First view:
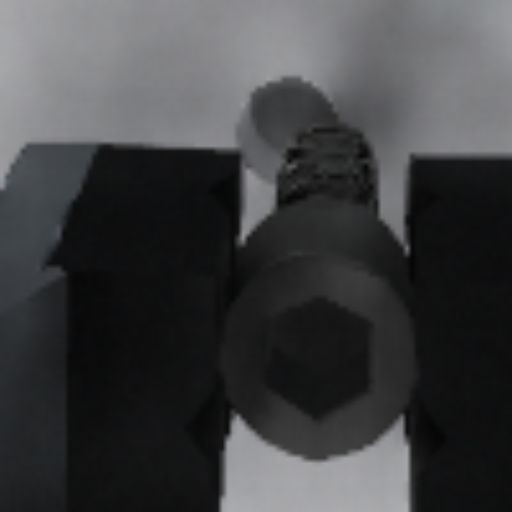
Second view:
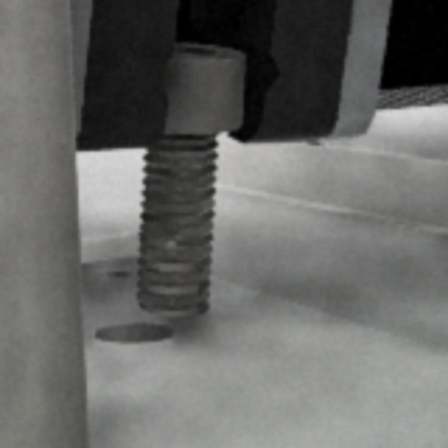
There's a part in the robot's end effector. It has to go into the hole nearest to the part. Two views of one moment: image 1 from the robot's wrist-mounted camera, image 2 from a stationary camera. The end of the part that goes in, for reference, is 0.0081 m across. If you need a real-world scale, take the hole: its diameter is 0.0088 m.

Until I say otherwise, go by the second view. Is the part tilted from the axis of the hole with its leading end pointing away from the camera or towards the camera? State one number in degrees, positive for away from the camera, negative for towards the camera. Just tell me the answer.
5
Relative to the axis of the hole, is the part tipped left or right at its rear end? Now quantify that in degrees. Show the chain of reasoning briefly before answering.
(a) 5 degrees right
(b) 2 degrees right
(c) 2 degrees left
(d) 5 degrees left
Leading end at (172, 304)
20 mm back along its center line: (181, 126)
If it were straight, that would be at (165, 124)
The difference has a component of 16.3 px right
At about 9.22 px/mm, that's 16.3 / 9.22 = 1.8 mm
Its rear end leans asin(1.8 / 20) = 5° that way, so its leading end points left
=> a
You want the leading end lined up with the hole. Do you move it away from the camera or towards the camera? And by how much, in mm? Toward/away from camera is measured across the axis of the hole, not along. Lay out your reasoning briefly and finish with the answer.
The second view: leading end at (172, 304), hole at (134, 331)
The first view: leading end at (328, 166), hole at (288, 131)
Let g be the gap along the axis, d the offset away from the second view's camera, and s the offset to the right in the second view
s ≈ 4.3 mm
In the second view it looks 2.8 mm out along the axis: 0.97 g + 0.25 d = 2.8
In the first view it looks 1.4 mm out along the axis: 0.26 g - 0.96 d + 0.14 s = 1.4
Solving: g = 2.9 mm, d = 0.0 mm
=> 0.0 mm
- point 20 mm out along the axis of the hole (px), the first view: (263, 204)
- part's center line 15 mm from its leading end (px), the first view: (324, 252)
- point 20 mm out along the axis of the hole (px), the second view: (127, 152)
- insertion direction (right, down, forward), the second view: [0.04, 1.00, 0.06]
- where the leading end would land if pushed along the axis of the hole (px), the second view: (173, 331)
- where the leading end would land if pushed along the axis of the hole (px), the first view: (330, 156)
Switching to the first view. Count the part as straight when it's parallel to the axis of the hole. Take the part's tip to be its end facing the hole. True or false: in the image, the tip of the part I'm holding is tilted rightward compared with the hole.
False
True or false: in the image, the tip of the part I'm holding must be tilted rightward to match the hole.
True
